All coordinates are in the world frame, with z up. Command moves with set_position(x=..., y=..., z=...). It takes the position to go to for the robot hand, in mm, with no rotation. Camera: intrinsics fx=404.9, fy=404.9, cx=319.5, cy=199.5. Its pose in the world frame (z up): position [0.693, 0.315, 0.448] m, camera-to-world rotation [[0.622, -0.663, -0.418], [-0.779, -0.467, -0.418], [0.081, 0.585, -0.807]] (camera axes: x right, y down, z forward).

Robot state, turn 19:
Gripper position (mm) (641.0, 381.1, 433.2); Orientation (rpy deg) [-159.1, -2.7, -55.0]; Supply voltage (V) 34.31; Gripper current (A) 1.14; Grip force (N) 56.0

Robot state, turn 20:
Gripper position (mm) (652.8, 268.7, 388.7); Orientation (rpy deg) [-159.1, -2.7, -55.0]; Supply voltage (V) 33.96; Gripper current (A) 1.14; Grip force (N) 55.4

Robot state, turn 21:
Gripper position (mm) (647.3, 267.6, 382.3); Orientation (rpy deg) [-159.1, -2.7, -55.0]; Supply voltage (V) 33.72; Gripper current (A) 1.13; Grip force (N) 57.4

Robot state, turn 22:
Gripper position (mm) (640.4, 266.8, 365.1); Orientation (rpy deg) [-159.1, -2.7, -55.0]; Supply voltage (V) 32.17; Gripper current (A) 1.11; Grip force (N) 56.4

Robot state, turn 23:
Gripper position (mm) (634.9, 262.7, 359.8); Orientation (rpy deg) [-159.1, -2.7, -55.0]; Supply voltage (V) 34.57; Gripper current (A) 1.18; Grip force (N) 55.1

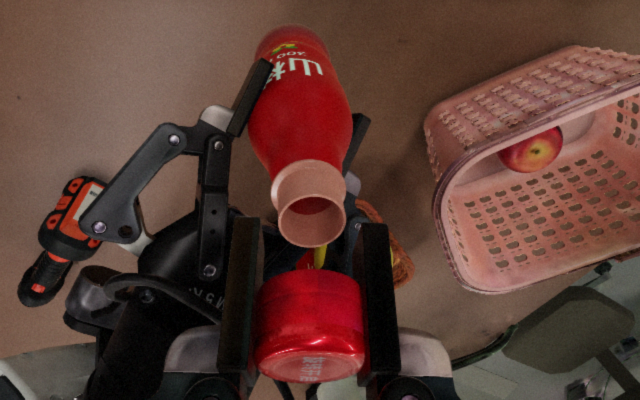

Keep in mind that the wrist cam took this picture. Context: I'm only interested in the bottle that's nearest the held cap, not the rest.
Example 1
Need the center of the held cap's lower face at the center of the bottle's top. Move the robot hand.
set_position(x=633.5, y=257.9, z=324.4)
